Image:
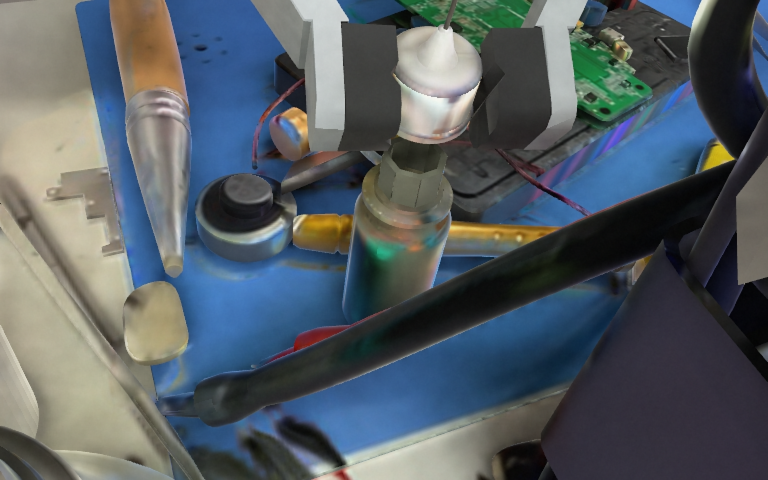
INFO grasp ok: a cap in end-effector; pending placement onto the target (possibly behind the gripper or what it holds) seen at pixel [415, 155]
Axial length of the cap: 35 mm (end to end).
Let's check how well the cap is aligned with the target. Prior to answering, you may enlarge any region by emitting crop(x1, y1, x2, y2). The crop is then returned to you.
crop(240, 0, 550, 310)
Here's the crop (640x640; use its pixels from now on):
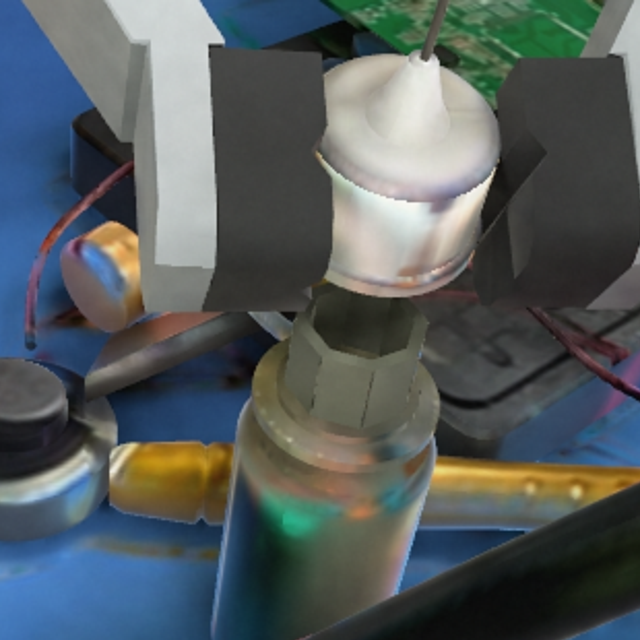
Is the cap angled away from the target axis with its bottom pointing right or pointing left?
Left
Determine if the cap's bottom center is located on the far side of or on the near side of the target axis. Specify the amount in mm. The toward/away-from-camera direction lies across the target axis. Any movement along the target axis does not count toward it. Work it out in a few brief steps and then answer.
Bottom at (377, 215), target at (361, 321)
Gap along the axis ≈ 11.2 mm
Pushed straight on, it lands at (359, 304)
Its miss has a component of 17.0 px to the far side
Scale that way ≈ 6.56 px/mm
Offset = 17.0 / 6.56 = 2.6 mm
Answer: 2.6 mm to the far side
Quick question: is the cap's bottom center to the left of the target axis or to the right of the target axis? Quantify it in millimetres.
0.6 mm left
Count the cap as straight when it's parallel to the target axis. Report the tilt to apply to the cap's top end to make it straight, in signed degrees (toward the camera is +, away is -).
-10°
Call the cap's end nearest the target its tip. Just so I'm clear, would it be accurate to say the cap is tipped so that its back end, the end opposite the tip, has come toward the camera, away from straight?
Yes
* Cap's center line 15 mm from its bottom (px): (412, 98)
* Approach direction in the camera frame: [-0.12, 0.65, 0.75]
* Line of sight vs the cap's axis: 43°
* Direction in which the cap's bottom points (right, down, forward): [-0.15, 0.50, 0.85]
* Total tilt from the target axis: 10°
